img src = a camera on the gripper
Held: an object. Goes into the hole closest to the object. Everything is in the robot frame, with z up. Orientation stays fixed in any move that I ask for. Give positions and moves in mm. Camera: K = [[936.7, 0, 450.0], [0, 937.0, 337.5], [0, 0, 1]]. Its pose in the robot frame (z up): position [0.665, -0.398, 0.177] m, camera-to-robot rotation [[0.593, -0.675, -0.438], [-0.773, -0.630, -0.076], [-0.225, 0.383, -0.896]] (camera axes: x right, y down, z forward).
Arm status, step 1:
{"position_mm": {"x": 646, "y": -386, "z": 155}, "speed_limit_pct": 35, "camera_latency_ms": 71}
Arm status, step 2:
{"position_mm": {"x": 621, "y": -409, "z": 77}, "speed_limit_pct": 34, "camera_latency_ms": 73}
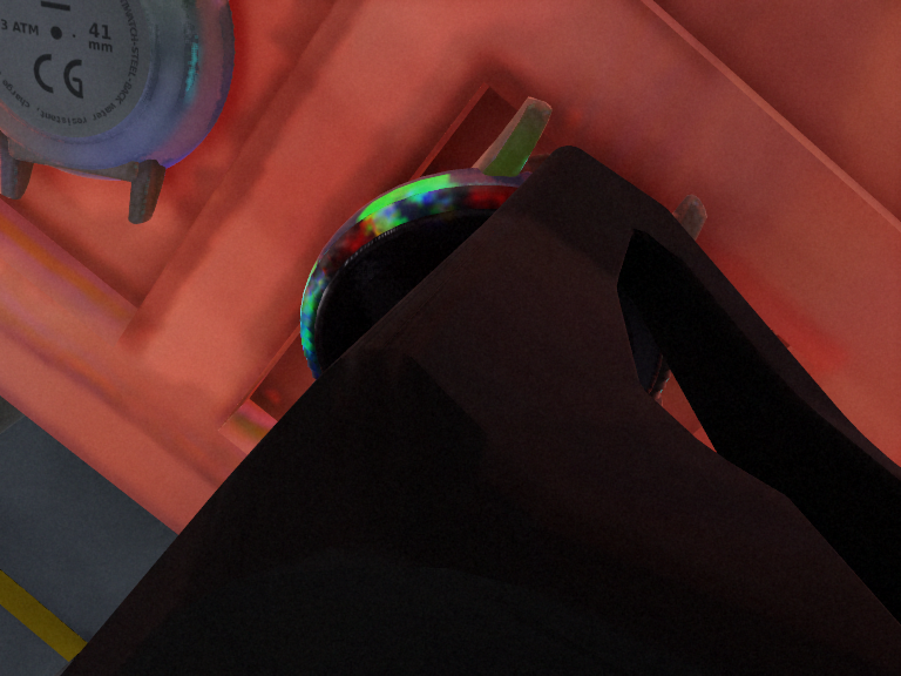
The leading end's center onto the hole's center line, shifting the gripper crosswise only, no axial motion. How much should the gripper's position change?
{"x": -17, "y": -11, "z": 0}
